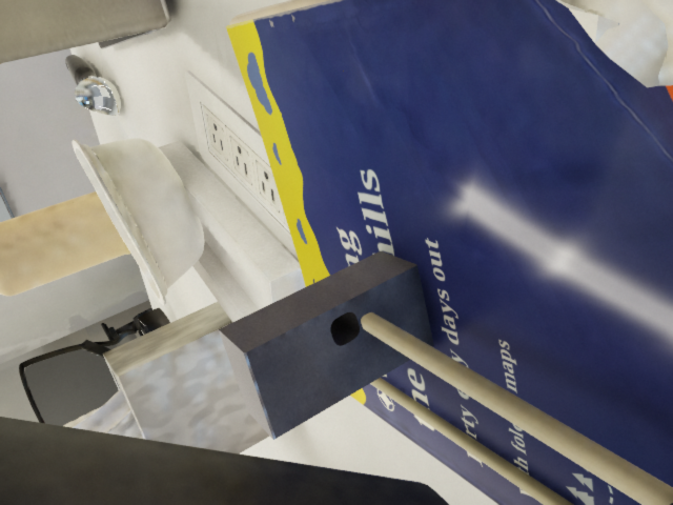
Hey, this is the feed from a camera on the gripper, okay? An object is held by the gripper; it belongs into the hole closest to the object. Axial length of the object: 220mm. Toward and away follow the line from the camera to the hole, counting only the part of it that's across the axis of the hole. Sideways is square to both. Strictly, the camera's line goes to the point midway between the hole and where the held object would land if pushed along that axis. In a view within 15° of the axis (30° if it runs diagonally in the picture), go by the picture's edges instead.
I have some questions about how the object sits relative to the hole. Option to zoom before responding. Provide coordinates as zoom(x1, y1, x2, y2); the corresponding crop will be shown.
zoom(300, 240, 440, 380)
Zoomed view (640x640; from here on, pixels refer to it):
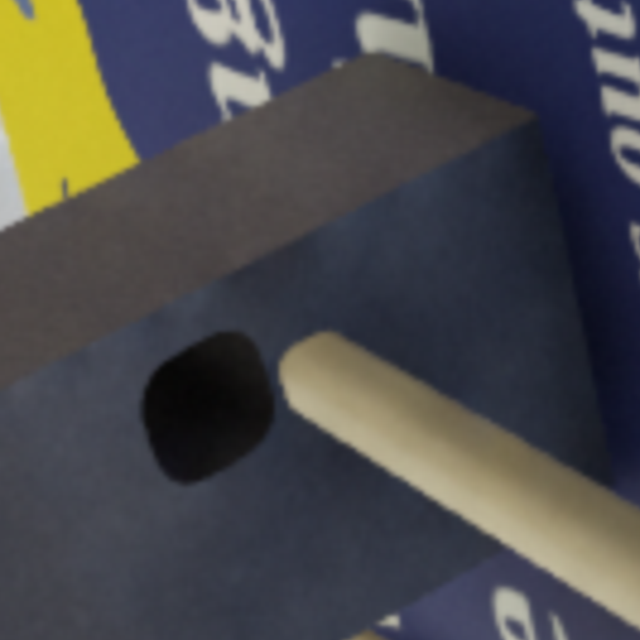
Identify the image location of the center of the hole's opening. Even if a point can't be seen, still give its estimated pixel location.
(208, 407)
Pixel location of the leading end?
(315, 371)
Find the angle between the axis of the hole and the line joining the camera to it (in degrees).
38
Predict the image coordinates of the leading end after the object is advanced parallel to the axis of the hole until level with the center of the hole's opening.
(250, 334)
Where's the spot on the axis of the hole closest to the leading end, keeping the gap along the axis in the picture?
(272, 447)
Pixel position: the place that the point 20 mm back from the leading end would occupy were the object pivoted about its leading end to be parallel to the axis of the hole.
(496, 473)
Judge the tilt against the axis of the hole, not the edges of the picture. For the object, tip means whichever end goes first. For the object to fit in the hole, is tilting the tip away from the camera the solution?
No
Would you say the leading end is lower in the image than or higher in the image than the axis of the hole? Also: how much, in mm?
6 mm higher
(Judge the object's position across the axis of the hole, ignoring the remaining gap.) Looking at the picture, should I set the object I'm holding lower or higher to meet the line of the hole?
lower
